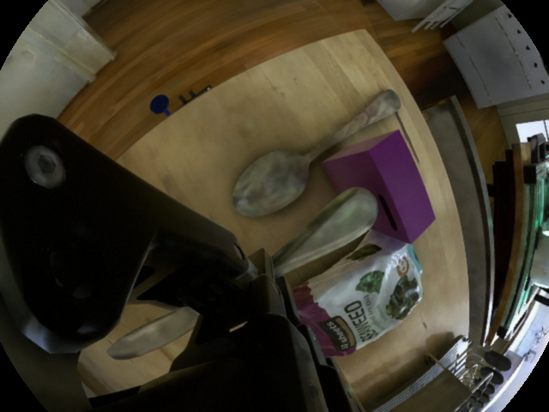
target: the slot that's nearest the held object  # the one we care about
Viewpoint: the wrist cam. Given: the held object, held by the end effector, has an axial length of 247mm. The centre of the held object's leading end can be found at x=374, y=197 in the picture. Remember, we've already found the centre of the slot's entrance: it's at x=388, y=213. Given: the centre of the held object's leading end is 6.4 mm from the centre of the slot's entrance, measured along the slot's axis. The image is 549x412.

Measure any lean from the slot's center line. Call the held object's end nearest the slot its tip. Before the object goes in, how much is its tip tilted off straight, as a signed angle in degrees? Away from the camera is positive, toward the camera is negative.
-4°
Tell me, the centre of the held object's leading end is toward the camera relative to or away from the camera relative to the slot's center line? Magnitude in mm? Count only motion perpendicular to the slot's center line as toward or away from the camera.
Toward, 11.1 mm
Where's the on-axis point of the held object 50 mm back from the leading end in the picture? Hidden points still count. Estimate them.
x=300, y=251
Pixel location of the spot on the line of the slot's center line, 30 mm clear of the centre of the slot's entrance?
x=350, y=243
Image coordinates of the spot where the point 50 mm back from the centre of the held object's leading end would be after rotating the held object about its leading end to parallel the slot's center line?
x=300, y=252
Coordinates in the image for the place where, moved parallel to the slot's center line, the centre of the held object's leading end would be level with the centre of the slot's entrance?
x=382, y=191
